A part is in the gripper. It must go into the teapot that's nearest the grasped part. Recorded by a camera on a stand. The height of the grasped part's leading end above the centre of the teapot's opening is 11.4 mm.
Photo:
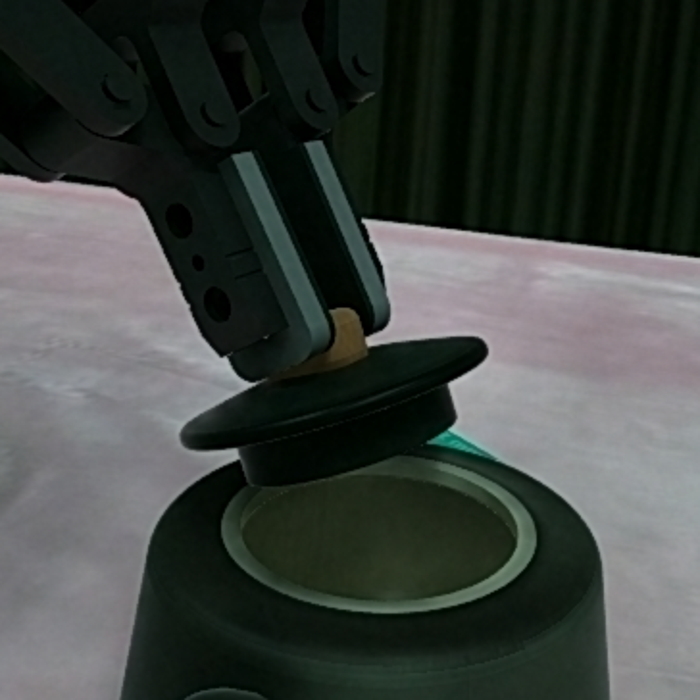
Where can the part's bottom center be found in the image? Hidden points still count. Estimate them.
(353, 447)
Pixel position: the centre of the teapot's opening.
(381, 522)
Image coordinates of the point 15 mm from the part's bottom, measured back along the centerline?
(330, 374)
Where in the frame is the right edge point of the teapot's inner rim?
(518, 528)
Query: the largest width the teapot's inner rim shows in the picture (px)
278 px
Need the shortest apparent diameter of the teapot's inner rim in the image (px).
139 px
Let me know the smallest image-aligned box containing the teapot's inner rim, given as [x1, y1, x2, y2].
[241, 460, 519, 600]
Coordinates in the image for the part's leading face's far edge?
(364, 425)
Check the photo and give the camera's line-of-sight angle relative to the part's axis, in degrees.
79°
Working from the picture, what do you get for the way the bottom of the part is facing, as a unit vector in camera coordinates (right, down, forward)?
[0.27, 0.95, 0.15]
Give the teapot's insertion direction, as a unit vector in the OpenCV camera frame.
[-0.09, 0.93, 0.37]
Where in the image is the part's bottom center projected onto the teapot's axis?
(384, 469)
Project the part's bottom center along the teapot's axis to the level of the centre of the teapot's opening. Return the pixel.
(350, 499)
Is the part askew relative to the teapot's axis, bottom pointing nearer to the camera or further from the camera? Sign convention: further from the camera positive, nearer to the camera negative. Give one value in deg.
-15
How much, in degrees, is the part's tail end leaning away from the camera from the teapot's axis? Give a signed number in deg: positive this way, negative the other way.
15
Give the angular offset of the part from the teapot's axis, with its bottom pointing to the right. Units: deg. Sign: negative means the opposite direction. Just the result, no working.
20
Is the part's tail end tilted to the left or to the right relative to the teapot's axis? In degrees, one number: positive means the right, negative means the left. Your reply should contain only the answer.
-20
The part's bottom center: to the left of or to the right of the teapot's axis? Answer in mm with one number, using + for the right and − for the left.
-6
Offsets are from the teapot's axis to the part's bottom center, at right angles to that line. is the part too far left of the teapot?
yes
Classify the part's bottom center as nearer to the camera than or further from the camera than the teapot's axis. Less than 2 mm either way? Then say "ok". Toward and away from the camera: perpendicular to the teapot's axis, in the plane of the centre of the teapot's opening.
Further
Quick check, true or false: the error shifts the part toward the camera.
False
